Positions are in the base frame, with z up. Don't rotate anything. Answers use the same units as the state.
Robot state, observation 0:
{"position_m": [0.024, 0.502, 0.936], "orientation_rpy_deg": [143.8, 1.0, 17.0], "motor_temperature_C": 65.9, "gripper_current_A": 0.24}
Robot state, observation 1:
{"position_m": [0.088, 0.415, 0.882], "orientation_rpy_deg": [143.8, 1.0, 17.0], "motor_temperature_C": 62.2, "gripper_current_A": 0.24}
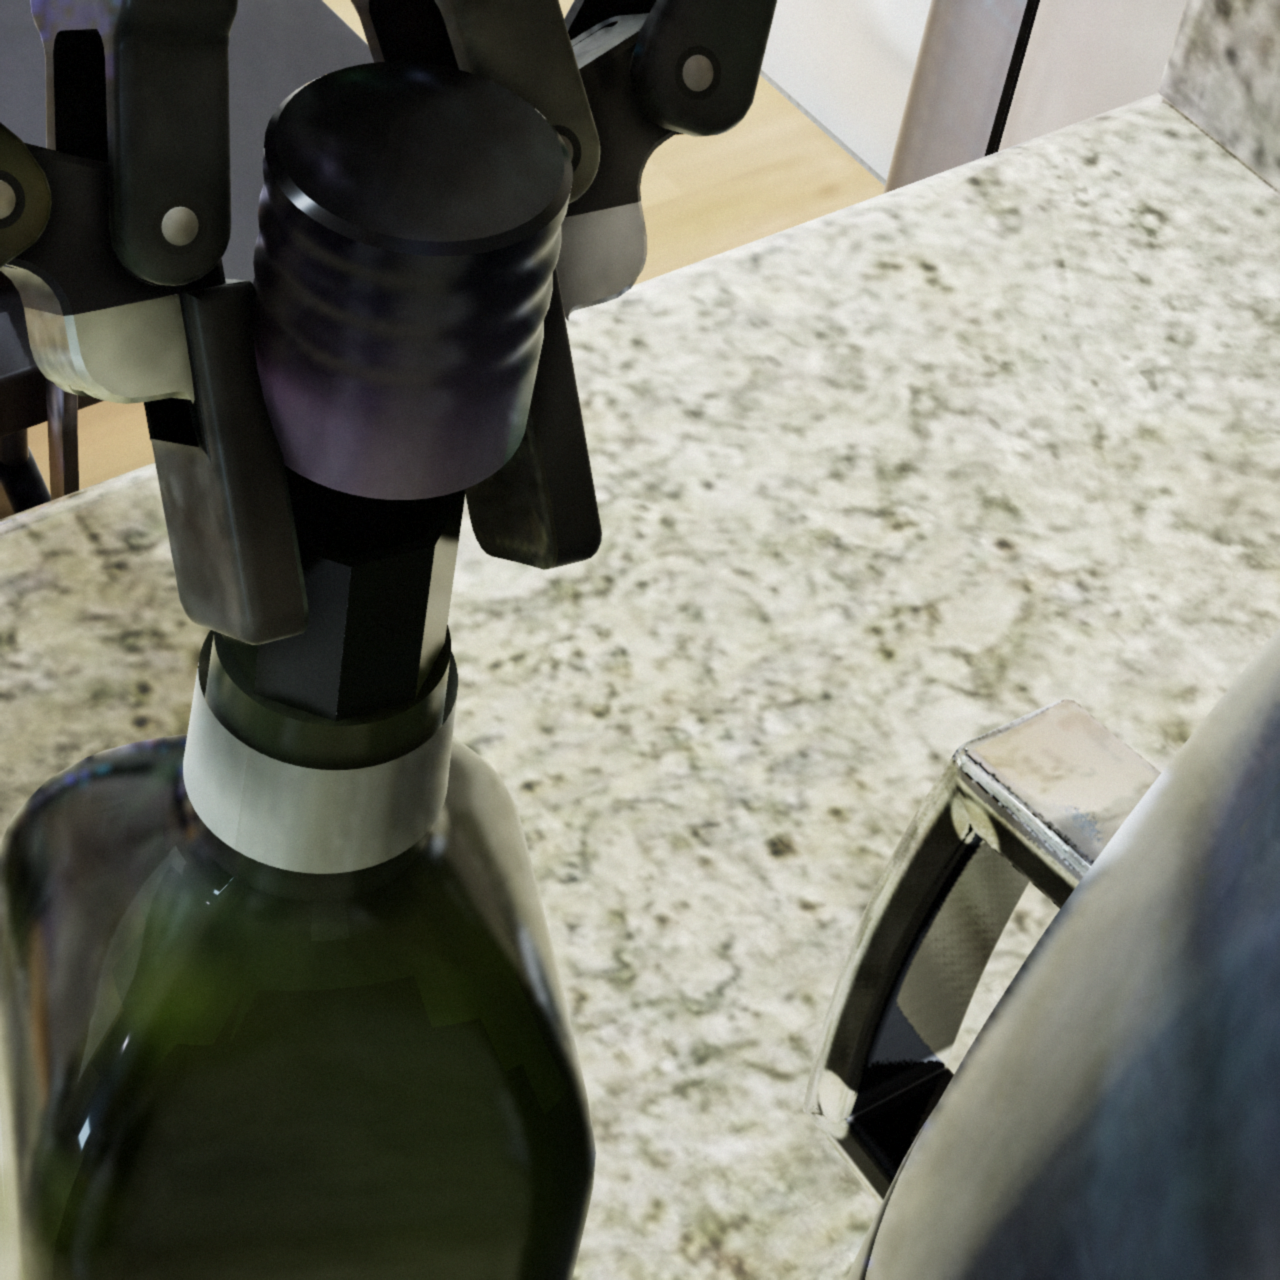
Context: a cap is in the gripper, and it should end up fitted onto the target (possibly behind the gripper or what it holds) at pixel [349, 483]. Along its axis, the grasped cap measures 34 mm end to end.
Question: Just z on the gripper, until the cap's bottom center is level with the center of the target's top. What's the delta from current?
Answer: [0.000, 0.000, -0.013]
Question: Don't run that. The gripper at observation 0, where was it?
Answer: [0.024, 0.502, 0.936]
